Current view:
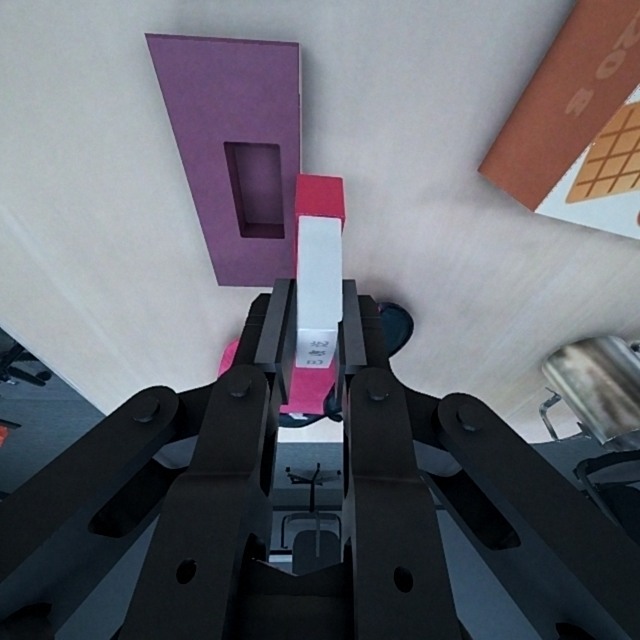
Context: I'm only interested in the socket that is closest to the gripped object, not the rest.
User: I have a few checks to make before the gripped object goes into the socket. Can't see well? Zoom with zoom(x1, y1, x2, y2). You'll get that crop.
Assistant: zoom(180, 50, 490, 360)
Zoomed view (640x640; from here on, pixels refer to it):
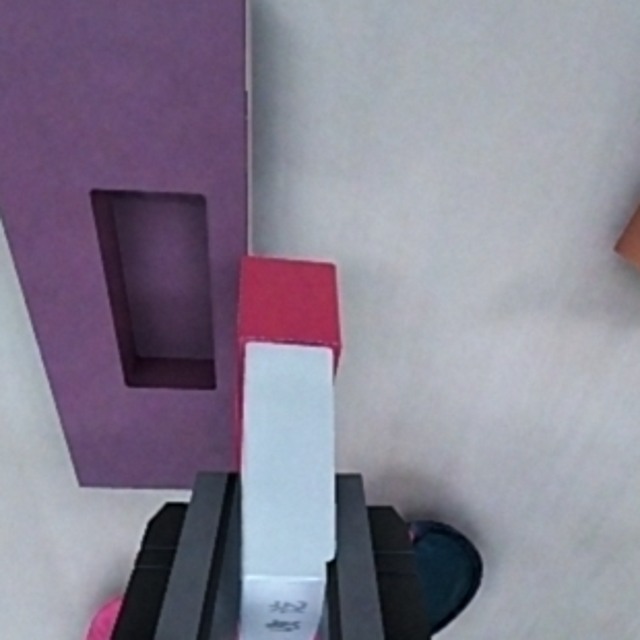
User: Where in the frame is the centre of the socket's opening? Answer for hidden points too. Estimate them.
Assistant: (160, 302)
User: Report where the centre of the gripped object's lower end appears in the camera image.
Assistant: (281, 342)
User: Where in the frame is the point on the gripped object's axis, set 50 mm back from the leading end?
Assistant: (280, 543)
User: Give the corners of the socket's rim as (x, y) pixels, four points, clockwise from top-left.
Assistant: (88, 188), (205, 193), (216, 390), (125, 387)
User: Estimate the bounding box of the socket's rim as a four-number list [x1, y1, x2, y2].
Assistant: [88, 188, 216, 390]
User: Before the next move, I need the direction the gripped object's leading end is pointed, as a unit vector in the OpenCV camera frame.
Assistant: [0.00, -0.88, 0.48]
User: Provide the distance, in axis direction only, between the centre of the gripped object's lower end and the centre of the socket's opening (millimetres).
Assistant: 15.8 mm
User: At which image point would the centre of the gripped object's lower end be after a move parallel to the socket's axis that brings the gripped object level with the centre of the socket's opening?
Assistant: (281, 312)
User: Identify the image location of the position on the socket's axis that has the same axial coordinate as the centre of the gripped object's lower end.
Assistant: (149, 331)
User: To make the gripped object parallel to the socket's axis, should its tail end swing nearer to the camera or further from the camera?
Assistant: Nearer
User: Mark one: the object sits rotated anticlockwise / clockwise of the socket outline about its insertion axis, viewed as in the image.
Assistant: clockwise
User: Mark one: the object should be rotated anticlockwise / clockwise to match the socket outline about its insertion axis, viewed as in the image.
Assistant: anticlockwise
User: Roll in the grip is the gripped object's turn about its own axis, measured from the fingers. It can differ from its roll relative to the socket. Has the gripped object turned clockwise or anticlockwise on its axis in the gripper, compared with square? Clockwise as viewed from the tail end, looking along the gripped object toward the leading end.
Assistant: Clockwise
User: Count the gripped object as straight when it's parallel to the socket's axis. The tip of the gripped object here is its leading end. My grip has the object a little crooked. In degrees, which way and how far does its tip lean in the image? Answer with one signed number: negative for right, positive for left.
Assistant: 3°
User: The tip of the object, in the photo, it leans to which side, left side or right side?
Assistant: left
